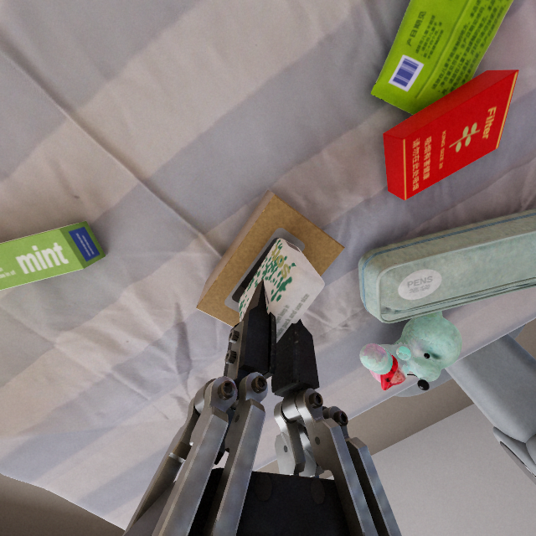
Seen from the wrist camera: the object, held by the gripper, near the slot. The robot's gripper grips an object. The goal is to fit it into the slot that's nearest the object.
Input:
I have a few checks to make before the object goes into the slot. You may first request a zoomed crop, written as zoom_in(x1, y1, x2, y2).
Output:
zoom_in(190, 200, 340, 350)
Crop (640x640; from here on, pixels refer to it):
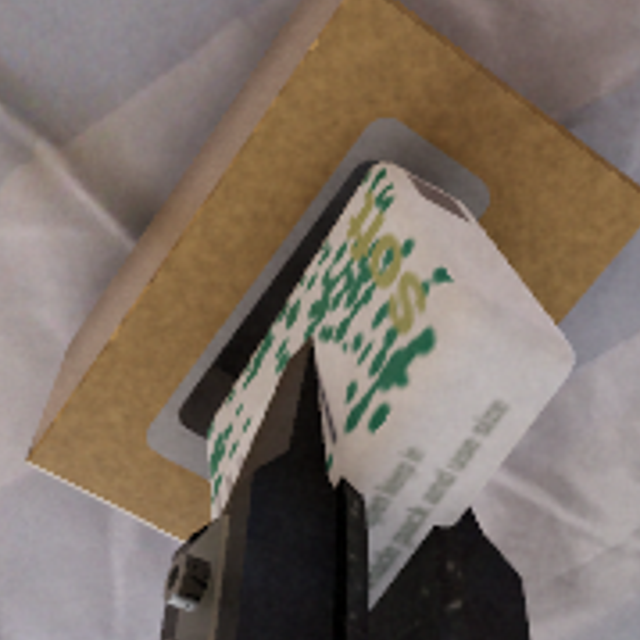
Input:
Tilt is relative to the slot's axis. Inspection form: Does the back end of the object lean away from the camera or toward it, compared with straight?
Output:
The back end leans 4.5° away from the camera.
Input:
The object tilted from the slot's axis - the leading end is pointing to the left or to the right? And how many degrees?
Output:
left, 2.7°
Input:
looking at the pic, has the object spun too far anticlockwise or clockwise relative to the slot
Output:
anticlockwise
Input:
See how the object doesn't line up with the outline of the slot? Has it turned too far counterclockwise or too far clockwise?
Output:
counterclockwise
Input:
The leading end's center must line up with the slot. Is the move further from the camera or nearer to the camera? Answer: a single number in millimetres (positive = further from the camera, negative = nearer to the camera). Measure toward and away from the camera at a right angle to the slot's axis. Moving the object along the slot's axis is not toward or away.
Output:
3.3
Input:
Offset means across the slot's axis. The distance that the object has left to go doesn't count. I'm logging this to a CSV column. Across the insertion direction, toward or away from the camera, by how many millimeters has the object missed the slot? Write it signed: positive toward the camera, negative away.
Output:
3.3
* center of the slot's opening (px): x=312, y=322
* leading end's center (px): x=329, y=320
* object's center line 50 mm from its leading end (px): x=392, y=516
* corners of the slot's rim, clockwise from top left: x=366, y=152, x=462, y=218, x=264, y=471, x=170, y=419
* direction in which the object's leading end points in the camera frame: [-0.15, -0.44, 0.89]
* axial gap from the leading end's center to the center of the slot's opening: 8.1 mm
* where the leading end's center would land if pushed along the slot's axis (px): x=325, y=301
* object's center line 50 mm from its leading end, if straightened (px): x=368, y=494
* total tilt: 5.2°
